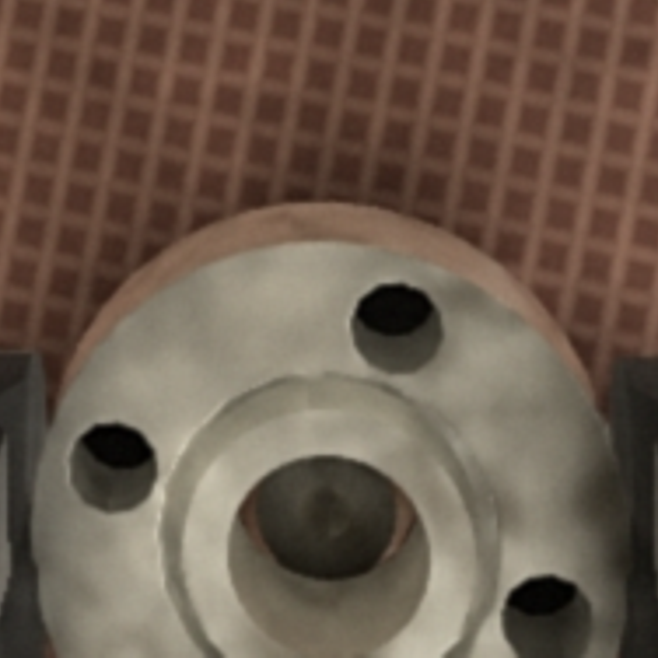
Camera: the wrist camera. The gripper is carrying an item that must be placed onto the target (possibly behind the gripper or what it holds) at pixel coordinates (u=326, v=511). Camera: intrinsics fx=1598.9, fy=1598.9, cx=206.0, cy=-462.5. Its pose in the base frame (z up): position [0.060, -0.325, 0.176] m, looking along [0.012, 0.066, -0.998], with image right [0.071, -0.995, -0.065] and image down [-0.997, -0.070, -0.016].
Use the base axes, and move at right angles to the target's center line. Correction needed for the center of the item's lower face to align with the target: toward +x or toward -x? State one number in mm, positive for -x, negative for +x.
+2.2
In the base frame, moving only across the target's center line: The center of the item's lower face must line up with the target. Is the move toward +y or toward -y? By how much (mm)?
0.1 mm -y
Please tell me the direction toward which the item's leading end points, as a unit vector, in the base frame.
[0.01, 0.00, -1.00]
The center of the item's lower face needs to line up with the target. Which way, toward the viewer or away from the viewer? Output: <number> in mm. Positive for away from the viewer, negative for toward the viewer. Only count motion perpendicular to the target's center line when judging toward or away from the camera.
+2.2
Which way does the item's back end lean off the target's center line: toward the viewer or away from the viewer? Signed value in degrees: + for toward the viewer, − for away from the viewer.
0
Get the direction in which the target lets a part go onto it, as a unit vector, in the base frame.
[0.00, 0.00, -1.00]
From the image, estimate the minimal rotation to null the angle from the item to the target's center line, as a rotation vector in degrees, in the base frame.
[0, 0, 0]
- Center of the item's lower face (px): [327, 485]
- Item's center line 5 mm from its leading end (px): [328, 544]
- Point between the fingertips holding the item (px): [326, 473]
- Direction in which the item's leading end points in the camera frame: [0.06, 0.01, 1.00]
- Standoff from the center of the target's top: 1.4 mm
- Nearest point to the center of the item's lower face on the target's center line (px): [326, 527]
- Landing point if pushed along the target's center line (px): [326, 470]
